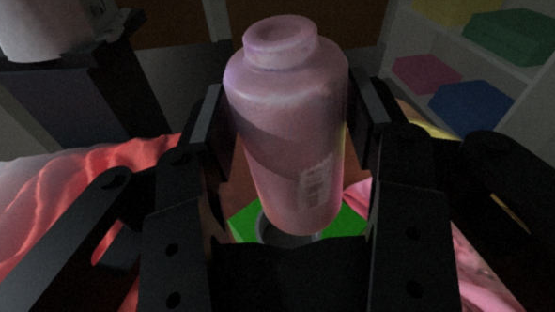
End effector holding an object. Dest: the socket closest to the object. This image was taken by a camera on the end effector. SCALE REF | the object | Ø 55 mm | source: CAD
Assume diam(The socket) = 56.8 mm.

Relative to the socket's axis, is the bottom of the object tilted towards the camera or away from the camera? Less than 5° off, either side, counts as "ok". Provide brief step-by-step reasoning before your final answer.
If it were straight, the object would be seen about 32° from end-on
It's seen about 29° from end-on
Its tail end leans 32 - 29 = 3° towards the camera, so its bottom points away from the camera
=> ok

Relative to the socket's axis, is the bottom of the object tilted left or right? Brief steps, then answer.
Bottom at (301, 198)
50 mm back along its center line: (295, 154)
If it were straight, that would be at (303, 150)
The difference has a component of 7.9 px left
At about 1.8 px/mm, that's 7.9 / 1.8 = 4.4 mm
Its tail end leans asin(4.4 / 50) = 5° that way, so its bottom points right
=> Right

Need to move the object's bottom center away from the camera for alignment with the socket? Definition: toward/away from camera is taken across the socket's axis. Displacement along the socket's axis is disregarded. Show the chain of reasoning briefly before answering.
Bottom at (301, 198), socket at (288, 225)
Gap along the axis ≈ 71.6 mm
Pushed straight in, it lands at (299, 241)
Its miss has a component of 16.2 px towards the camera
Scale that way ≈ 1.03 px/mm
Offset = 16.2 / 1.03 = 15.7 mm
=> Yes
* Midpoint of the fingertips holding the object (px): (287, 99)
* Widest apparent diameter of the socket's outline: 59 px
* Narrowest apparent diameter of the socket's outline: 56 px
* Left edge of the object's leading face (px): (264, 199)
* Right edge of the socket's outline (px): (318, 225)
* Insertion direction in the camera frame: [0.04, 0.71, 0.71]
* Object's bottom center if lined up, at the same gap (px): (287, 180)
